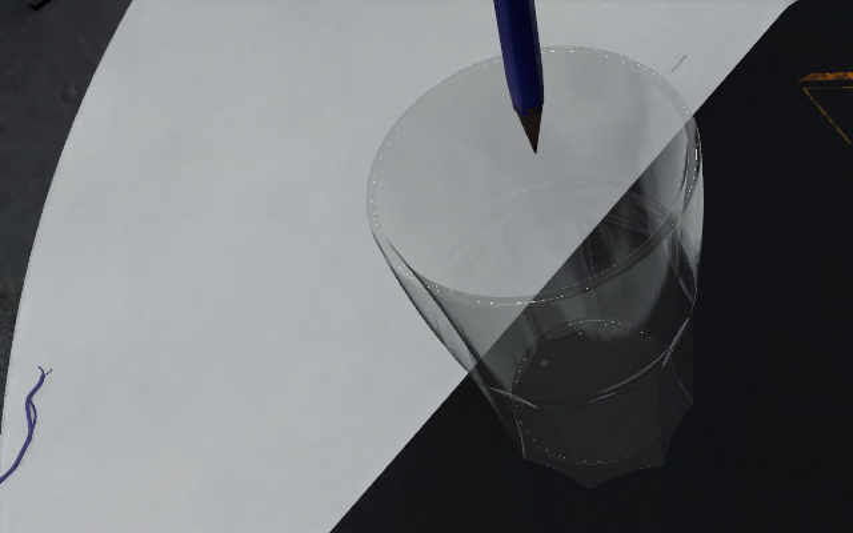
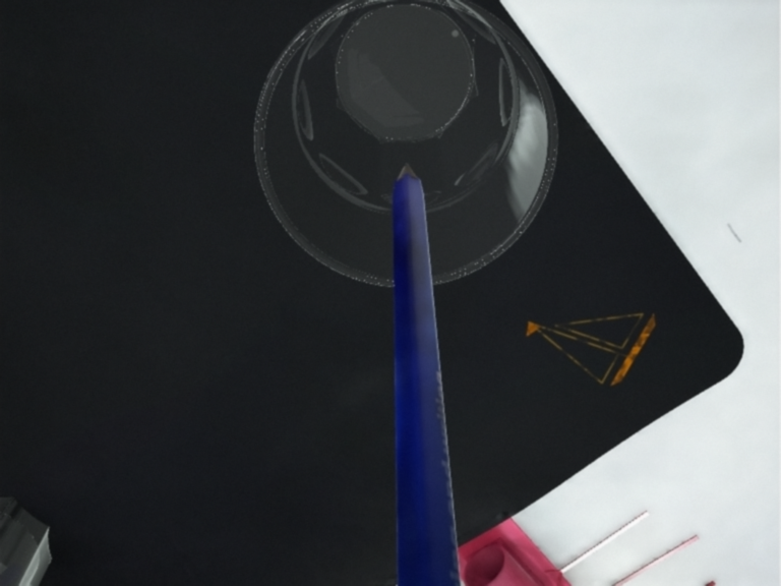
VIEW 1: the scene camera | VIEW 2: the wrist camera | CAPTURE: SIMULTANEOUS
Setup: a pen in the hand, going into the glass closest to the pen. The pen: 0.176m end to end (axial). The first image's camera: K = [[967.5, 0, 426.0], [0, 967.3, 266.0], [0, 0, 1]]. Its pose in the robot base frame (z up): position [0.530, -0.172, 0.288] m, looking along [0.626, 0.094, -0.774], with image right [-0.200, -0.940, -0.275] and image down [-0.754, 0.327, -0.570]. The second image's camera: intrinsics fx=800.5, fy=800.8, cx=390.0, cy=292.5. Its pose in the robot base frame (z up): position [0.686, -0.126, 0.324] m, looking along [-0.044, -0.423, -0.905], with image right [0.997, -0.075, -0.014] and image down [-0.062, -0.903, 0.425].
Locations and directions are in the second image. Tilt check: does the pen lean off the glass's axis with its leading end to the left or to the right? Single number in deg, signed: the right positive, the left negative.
-1
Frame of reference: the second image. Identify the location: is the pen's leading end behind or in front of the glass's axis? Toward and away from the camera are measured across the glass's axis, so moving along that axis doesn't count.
Behind
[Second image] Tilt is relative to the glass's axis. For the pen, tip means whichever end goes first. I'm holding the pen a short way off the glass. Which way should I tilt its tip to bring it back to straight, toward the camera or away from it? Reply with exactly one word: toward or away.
away
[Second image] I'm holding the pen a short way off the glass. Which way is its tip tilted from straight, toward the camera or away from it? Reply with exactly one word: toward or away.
toward
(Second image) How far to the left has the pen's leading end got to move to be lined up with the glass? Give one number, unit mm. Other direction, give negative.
0
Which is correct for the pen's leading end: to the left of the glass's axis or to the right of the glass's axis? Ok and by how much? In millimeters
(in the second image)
0 mm
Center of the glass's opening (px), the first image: x=525, y=162
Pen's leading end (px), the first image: x=535, y=153
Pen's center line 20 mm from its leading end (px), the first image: x=526, y=87
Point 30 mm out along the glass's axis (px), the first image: x=496, y=67
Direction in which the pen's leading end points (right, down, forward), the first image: [0.19, 0.61, 0.77]
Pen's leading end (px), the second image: x=406, y=163
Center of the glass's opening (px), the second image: x=405, y=150
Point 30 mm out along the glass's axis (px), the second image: x=405, y=186
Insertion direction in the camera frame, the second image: [0.01, -0.42, 0.91]
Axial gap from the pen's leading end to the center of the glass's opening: 2 mm
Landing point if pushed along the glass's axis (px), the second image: x=406, y=161
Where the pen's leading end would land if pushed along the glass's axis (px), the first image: x=537, y=158
